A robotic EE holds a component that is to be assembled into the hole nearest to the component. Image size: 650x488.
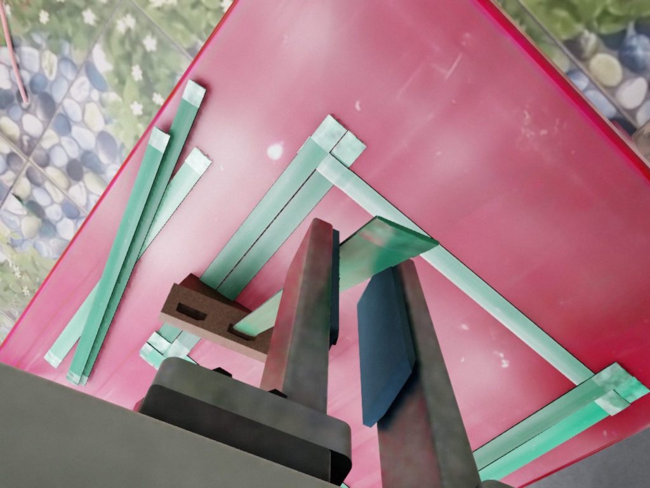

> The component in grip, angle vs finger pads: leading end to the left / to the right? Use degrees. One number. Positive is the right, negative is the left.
0
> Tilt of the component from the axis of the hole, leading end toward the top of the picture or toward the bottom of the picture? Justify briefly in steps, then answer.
Leading end at [243, 331]
50 mm back along its center line: [254, 325]
If it were straight, that would be at [259, 320]
The difference has a component of 5.1 px toward the bottom of the picture
At about 1.67 px/mm, that's 5.1 / 1.67 = 3.1 mm
Its back end leans asin(3.1 / 50) = 4° that way, so its leading end points toward the top of the picture
=> up
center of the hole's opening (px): [242, 333]
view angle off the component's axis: 9°
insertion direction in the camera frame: [-0.32, 0.27, 0.91]
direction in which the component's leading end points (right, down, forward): [-0.26, 0.22, 0.94]
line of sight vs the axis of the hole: 13°
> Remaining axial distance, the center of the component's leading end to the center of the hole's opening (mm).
Unclear from nearly end-on: probably 0 to 17 mm. A look from the side would help.
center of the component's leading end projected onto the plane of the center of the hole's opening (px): [241, 333]
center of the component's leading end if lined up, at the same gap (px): [243, 332]
